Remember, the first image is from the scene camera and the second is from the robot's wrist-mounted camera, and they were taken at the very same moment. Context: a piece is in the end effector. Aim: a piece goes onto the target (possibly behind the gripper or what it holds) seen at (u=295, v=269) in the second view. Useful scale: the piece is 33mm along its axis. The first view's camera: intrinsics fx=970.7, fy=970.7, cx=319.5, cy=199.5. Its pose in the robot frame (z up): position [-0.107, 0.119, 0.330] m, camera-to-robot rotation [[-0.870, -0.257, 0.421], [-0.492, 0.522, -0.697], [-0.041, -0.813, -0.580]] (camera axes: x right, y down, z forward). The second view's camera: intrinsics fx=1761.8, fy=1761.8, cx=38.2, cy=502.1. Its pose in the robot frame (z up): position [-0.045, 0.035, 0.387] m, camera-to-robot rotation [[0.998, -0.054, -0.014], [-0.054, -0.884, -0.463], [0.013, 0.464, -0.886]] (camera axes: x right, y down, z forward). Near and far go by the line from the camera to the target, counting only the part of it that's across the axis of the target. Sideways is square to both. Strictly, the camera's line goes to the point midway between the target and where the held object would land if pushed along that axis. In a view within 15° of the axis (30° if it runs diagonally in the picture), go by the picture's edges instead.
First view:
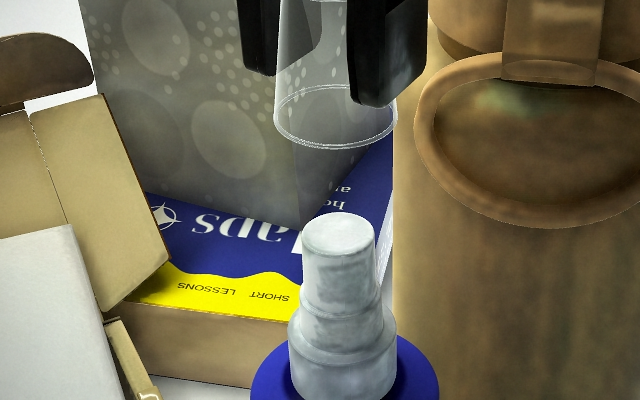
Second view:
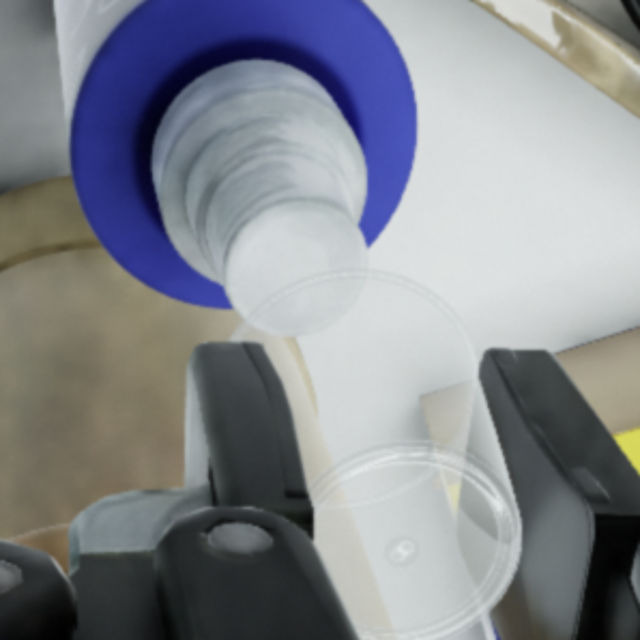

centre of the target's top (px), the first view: (337, 232)
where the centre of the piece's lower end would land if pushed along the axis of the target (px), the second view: (302, 287)

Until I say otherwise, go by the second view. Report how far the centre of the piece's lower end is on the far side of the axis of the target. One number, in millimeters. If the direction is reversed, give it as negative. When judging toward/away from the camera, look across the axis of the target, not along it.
2
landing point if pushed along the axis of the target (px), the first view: (339, 226)
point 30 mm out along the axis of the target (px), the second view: (337, 370)
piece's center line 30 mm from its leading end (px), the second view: (396, 535)
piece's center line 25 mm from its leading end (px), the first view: (334, 11)
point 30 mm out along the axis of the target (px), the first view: (333, 124)
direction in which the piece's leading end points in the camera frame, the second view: [0.00, -0.48, 0.88]
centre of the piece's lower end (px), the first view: (335, 117)
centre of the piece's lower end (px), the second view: (345, 391)

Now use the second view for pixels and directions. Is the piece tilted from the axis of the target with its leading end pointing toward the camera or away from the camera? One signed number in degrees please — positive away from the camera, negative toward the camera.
-1
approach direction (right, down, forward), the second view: [-0.01, -0.46, 0.89]

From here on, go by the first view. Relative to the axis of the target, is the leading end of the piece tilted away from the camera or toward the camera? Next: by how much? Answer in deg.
0°
